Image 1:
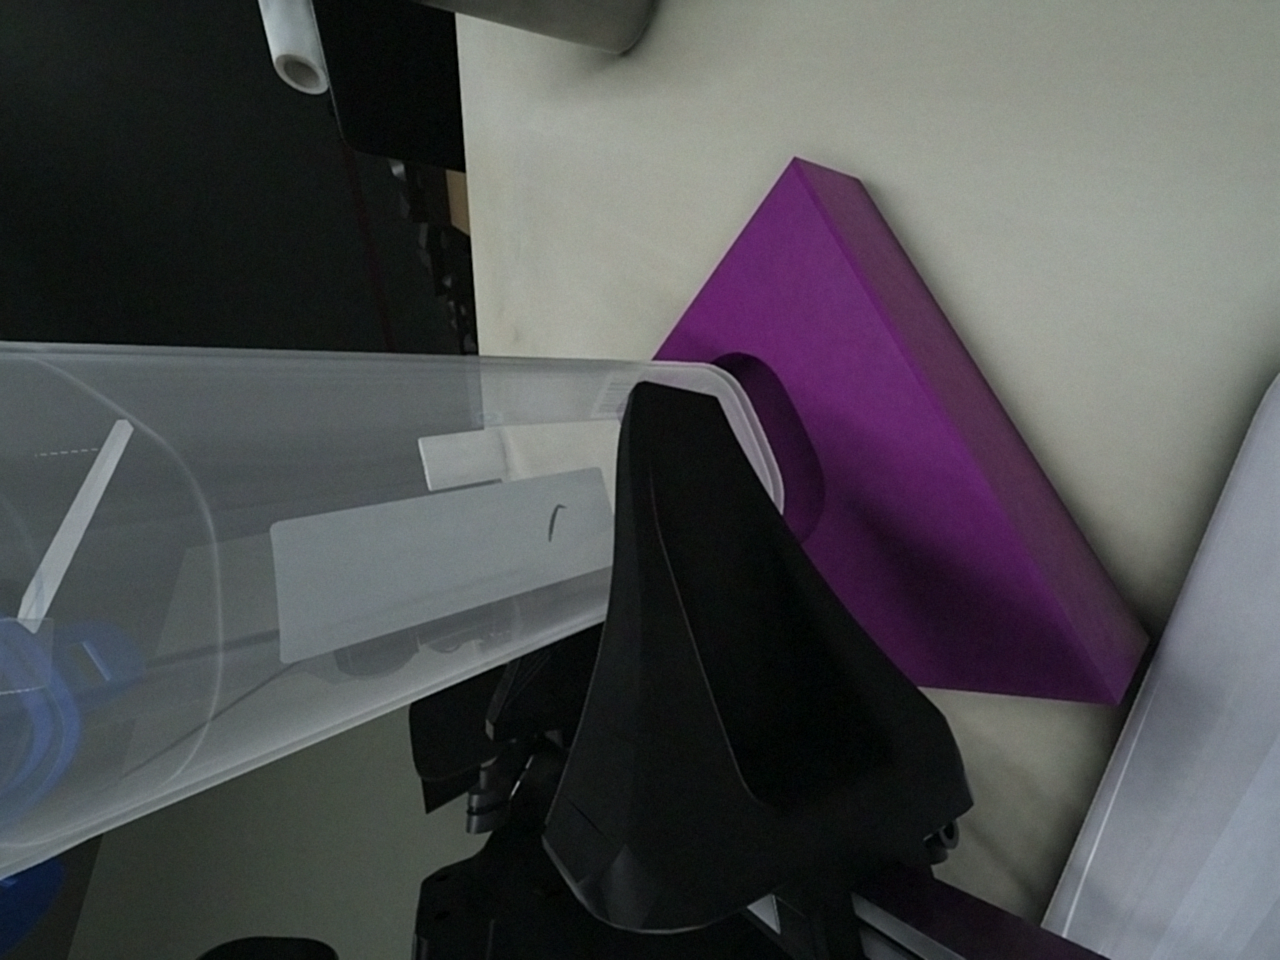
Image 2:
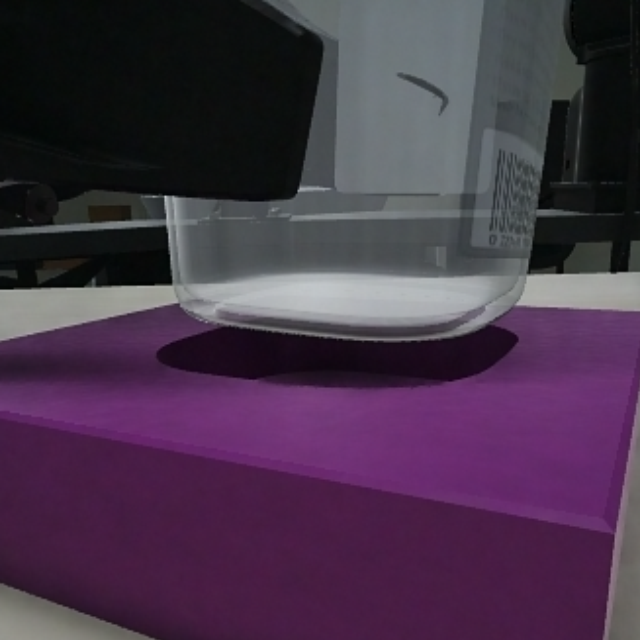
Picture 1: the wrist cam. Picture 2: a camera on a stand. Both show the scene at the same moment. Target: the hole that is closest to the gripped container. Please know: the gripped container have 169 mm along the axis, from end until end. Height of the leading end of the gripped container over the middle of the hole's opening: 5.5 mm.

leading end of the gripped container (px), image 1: (706, 471)
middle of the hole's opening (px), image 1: (726, 464)
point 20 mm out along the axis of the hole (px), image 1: (677, 476)
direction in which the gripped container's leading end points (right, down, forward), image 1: [0.86, -0.16, 0.49]
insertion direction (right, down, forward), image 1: [0.85, -0.19, 0.50]
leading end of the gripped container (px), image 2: (352, 309)
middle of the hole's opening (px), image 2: (341, 341)
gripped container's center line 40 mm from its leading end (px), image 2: (357, 86)
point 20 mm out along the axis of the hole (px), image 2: (339, 234)
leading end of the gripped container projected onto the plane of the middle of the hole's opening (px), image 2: (352, 337)
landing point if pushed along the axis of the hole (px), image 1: (718, 468)
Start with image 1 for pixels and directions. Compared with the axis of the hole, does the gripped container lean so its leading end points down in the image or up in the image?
down
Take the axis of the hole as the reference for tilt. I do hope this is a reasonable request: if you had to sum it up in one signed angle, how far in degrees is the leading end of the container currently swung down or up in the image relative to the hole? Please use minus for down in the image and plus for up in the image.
-2°
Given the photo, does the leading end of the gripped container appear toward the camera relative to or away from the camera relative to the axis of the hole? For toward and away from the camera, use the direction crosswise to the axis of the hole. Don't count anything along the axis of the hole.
away
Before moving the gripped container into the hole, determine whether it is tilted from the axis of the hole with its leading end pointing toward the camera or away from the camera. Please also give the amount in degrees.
toward, 1°
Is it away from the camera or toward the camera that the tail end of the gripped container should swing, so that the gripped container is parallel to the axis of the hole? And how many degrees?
toward, 1°
